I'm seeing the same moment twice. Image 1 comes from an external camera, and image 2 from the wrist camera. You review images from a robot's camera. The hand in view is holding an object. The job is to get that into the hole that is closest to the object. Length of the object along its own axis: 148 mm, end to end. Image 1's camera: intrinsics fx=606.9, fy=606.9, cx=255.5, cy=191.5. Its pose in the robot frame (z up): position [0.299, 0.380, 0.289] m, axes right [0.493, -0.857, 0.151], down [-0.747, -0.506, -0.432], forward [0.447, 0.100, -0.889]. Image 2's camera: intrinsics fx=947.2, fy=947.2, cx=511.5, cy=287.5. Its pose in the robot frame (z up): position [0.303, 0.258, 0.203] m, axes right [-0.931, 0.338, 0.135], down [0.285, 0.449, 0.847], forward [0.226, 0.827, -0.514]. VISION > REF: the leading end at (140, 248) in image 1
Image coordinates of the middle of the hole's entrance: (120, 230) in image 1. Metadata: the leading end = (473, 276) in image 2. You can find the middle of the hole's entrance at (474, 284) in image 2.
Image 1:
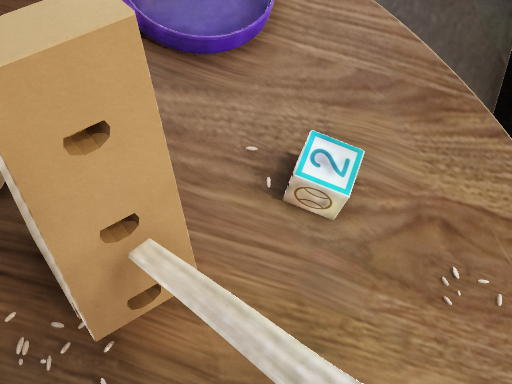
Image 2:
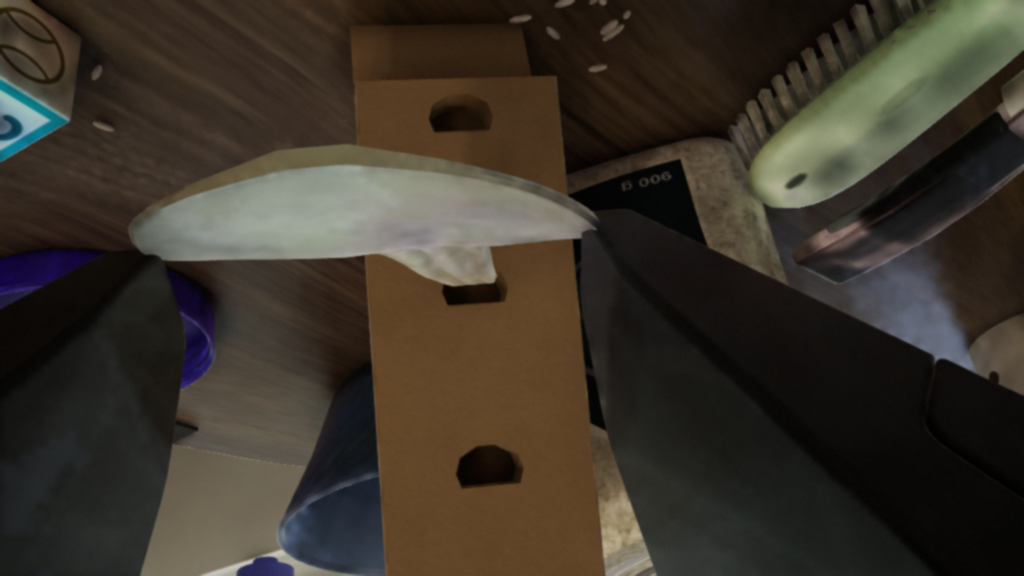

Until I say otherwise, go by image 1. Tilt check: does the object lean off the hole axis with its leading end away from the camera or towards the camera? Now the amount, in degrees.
Away, 4°

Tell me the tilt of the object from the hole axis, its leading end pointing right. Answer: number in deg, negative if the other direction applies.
-12

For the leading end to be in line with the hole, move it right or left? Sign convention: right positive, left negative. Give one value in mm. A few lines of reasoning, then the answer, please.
Leading end at (140, 248), hole at (120, 230)
Gap along the axis ≈ 12.3 mm
Pushed straight in, it lands at (124, 227)
Its miss has a component of 5.0 px right
Scale that way ≈ 2.94 px/mm
Offset = 5.0 / 2.94 = 1.7 mm
So: -1.7
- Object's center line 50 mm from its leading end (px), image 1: (242, 325)
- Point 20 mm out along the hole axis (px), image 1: (146, 266)
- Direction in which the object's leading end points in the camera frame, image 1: [-0.70, -0.38, 0.61]
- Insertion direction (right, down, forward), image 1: [-0.57, -0.55, 0.61]
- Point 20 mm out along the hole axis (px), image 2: (485, 268)
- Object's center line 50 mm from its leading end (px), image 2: (452, 262)
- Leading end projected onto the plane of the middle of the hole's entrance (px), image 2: (467, 286)
